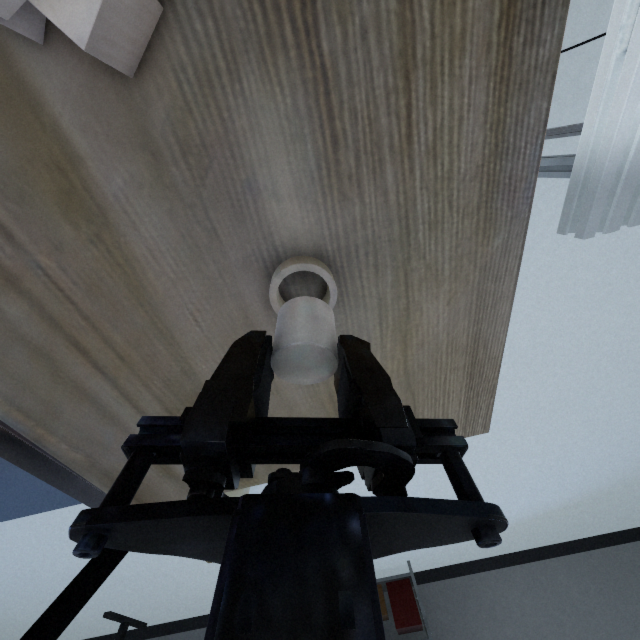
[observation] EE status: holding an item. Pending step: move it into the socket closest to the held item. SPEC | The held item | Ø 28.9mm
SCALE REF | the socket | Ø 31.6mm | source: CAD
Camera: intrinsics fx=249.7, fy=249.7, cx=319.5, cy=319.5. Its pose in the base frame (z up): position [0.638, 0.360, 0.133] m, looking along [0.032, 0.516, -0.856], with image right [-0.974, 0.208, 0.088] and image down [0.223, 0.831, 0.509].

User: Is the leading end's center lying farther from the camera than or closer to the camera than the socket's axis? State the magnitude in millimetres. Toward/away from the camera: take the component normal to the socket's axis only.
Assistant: farther, 0.5 mm
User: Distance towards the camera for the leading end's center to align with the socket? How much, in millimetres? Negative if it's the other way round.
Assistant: 0.5
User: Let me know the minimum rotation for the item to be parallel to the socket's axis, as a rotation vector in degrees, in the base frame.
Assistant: [10, -6, 0]
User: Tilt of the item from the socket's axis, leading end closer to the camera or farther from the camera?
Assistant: closer
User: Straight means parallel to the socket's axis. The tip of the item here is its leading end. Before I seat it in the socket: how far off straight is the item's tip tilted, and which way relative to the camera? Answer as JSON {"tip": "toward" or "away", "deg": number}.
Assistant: {"tip": "toward", "deg": 11}
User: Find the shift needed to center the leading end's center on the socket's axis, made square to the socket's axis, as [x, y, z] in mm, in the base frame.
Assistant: [0.3, -0.6, 0.0]
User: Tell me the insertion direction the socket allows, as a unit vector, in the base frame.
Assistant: [0.00, 0.00, -1.00]
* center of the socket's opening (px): (303, 296)
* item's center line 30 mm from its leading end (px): (304, 365)
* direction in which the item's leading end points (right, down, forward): [-0.02, -0.67, 0.74]
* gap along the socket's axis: 25.3 mm
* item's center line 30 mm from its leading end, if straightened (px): (309, 355)
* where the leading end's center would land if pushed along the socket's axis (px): (304, 297)
